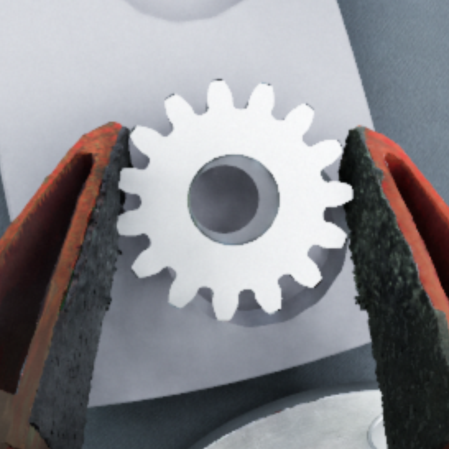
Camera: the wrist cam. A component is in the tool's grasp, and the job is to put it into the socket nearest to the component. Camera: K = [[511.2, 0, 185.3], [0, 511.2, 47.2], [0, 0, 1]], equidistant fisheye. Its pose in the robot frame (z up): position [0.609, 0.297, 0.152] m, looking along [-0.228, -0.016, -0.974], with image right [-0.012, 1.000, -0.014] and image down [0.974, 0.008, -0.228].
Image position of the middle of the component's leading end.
(224, 199)
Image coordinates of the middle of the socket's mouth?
(257, 237)
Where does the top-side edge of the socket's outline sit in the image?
(257, 142)
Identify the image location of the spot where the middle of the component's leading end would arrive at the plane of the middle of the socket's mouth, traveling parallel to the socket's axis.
(221, 196)
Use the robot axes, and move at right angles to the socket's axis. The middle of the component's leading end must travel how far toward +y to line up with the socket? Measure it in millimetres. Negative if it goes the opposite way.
8.9
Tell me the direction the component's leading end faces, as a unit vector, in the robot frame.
[0.06, 0.00, -1.00]
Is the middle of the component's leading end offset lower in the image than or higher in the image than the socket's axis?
Higher
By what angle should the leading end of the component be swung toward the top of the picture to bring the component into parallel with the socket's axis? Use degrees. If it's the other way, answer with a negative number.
4
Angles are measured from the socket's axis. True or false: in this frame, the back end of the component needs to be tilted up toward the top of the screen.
False
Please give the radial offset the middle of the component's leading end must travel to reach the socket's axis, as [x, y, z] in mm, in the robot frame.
[10.2, 8.9, 0.0]
